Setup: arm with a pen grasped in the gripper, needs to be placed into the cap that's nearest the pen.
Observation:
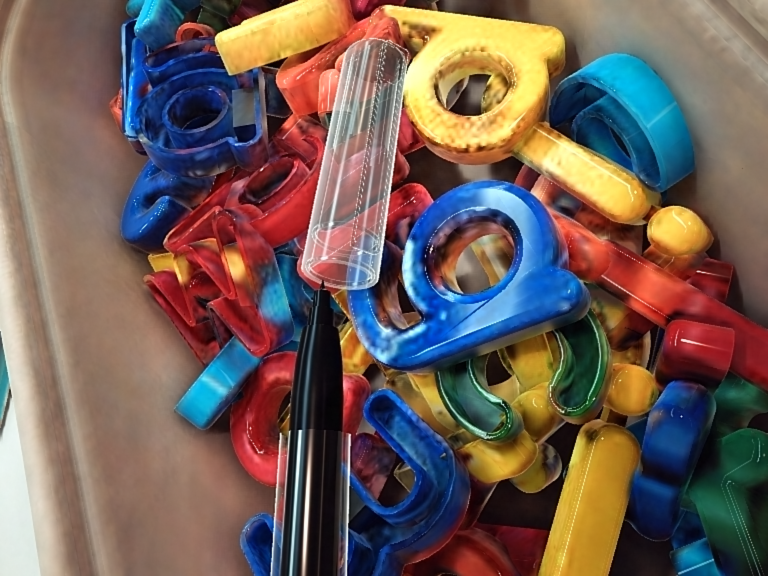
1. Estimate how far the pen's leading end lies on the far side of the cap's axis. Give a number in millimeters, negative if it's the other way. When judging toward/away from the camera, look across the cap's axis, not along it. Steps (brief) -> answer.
Leading end at (322, 278), cap at (339, 275)
Gap along the axis ≈ 1.4 mm
Pushed straight in, it lands at (324, 268)
Its miss has a component of 4.3 px towards the camera
Scale that way ≈ 2.81 px/mm
Offset = 4.3 / 2.81 = 1.5 mm
Answer: -1.5
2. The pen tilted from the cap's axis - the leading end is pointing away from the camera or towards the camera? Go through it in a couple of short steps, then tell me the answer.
Leading end at (322, 278)
20 mm back along its center line: (315, 437)
If it were straight, that would be at (294, 435)
The difference has a component of 0.5 px towards the camera
At about 0.86 px/mm, that's 0.5 / 0.86 = 0.6 mm
Its tail end leans asin(0.6 / 20) = 2° that way, so its leading end points away from the camera
Answer: away
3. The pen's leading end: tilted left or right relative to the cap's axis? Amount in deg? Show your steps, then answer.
Leading end at (322, 278)
20 mm back along its center line: (315, 437)
If it were straight, that would be at (294, 435)
The difference has a component of 20.6 px right
At about 8.63 px/mm, that's 20.6 / 8.63 = 2.4 mm
Its tail end leans asin(2.4 / 20) = 7° that way, so its leading end points left
Answer: left, 7°
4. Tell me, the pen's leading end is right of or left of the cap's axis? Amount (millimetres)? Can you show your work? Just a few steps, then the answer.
Leading end at (322, 278), cap at (339, 275)
Gap along the axis ≈ 1.4 mm
Pushed straight in, it lands at (324, 268)
Its miss has a component of 16.0 px left
Scale that way ≈ 7.65 px/mm
Offset = 16.0 / 7.65 = 2.1 mm
Answer: left, 2.1 mm
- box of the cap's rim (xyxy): [309, 262, 369, 287]
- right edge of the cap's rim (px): (370, 280)
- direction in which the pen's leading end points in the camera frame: [0.00, -0.93, 0.37]
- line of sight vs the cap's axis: 69°
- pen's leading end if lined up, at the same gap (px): (338, 285)
